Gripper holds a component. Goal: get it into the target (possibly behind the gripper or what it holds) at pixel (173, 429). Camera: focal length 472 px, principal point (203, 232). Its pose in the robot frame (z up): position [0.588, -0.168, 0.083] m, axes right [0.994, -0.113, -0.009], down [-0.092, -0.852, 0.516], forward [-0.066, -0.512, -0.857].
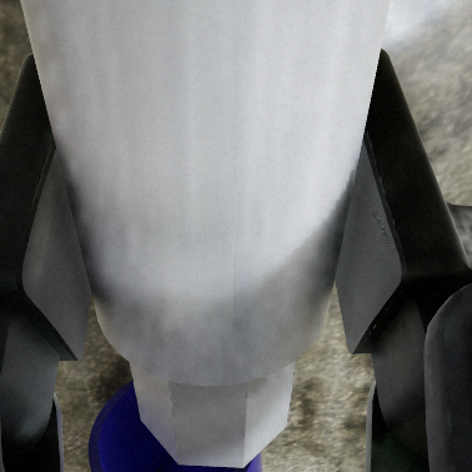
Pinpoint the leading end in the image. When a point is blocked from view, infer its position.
(214, 396)
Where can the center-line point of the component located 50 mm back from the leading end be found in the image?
(209, 191)
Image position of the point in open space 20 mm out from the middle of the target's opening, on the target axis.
(158, 362)
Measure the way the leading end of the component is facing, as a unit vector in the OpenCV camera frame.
[0.03, 0.79, 0.62]
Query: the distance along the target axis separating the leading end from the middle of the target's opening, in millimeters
7 mm
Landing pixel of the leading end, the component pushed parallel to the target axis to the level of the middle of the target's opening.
(217, 420)
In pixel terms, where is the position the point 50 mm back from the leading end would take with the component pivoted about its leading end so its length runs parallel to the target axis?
(180, 173)
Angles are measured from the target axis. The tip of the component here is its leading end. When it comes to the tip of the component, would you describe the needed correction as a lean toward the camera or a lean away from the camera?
Toward
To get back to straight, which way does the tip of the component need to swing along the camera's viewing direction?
Toward the camera
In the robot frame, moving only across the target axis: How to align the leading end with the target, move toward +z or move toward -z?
+z
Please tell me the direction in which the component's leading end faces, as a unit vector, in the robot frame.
[-0.09, -0.99, -0.12]
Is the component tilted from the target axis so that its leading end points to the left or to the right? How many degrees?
Left, 4°
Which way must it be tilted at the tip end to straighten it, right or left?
right
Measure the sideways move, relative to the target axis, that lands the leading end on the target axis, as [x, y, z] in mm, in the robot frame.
[-9.4, 0.0, 1.6]
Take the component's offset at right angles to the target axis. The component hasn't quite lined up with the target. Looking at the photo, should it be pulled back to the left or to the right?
It should be pulled back to the left.
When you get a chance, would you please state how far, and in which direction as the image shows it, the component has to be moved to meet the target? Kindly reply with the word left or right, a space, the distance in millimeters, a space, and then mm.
left 10 mm
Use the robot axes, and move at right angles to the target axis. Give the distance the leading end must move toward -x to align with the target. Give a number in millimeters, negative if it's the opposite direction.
9
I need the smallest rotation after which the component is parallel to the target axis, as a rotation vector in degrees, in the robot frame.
[-7, 0, 5]
